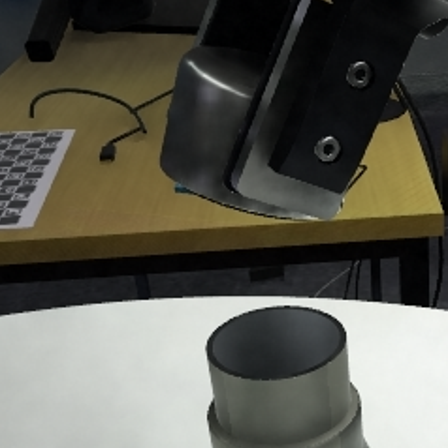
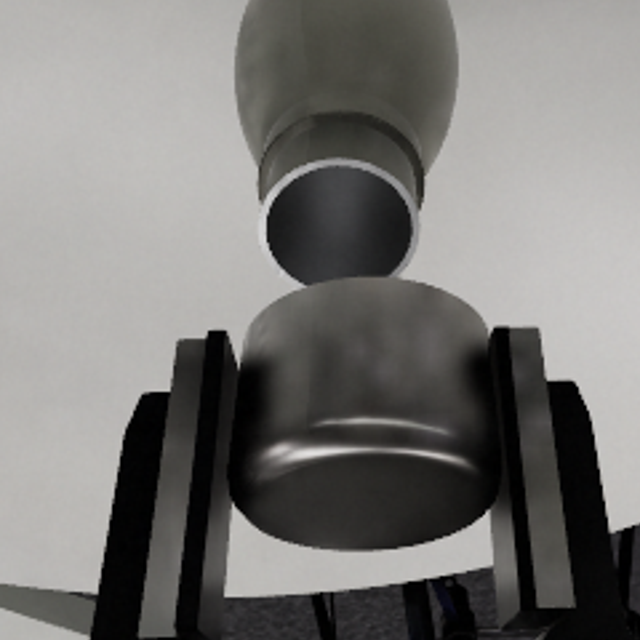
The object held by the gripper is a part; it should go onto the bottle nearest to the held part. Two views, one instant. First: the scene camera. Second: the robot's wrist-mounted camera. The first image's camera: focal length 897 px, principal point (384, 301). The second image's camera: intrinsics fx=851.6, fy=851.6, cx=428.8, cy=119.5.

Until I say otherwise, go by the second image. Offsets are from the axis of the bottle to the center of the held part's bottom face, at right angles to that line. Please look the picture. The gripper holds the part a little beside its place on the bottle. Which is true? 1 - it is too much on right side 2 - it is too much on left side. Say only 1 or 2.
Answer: 1
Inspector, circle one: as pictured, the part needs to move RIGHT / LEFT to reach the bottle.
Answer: Left
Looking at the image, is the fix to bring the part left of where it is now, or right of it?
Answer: The fix is to bring it left.
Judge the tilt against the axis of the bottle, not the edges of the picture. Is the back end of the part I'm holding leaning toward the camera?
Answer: No.
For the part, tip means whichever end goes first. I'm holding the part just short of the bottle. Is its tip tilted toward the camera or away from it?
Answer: Toward the camera.
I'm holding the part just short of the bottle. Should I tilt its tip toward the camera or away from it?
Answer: Away from the camera.
